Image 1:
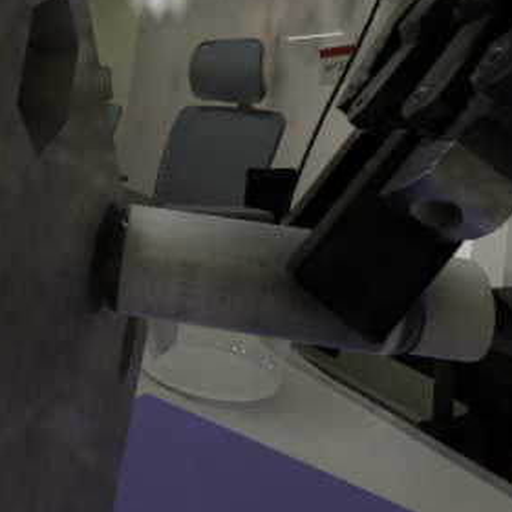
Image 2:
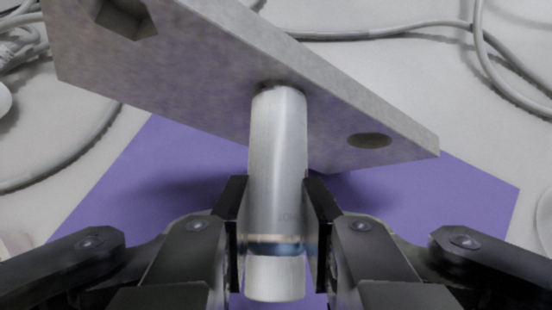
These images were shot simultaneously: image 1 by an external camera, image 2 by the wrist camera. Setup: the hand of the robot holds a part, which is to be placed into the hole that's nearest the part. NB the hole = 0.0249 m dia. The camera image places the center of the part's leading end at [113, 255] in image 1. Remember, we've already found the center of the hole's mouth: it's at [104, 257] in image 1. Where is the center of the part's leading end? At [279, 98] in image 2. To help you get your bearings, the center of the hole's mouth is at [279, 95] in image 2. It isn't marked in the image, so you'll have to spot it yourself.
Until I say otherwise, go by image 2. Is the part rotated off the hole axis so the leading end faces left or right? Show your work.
Leading end at [279, 98]
50 mm back along its center line: [276, 214]
If it were straight, that would be at [261, 213]
The difference has a component of 14.9 px right
At about 2.62 px/mm, that's 14.9 / 2.62 = 5.7 mm
Its back end leans asin(5.7 / 50) = 7° that way, so its leading end points left
Answer: left
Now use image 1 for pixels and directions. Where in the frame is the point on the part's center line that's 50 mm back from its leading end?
[338, 289]
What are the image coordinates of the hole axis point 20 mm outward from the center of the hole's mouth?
[192, 273]
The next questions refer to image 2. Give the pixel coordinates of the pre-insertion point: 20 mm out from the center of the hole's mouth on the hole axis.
[273, 137]
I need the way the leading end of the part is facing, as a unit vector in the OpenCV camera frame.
[0.03, -0.95, 0.31]
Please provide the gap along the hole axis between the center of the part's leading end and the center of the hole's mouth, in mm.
1.8 mm
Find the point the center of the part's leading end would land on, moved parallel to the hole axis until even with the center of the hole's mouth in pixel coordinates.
[279, 95]
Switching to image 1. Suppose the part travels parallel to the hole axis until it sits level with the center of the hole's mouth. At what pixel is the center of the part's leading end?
[105, 254]
